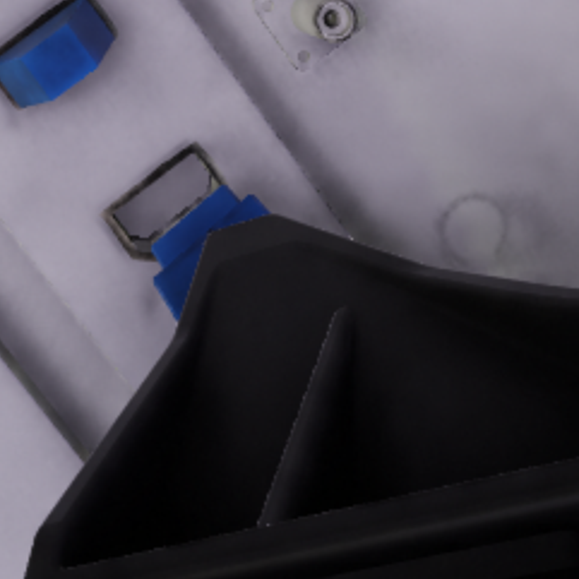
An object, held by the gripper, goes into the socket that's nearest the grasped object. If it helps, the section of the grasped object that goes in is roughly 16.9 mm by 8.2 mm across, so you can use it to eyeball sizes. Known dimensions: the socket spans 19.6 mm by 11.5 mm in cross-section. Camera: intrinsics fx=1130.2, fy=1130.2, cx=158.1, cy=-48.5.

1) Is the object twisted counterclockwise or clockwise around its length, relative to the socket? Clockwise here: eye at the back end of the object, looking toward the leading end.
counterclockwise

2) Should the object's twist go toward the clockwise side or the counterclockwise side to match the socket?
clockwise
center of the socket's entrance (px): (170, 206)
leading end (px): (200, 230)
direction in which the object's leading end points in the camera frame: [-0.30, -0.22, 0.93]
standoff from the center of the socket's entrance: 17.7 mm
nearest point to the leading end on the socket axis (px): (189, 233)
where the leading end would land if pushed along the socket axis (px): (180, 203)
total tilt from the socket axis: 13.2°
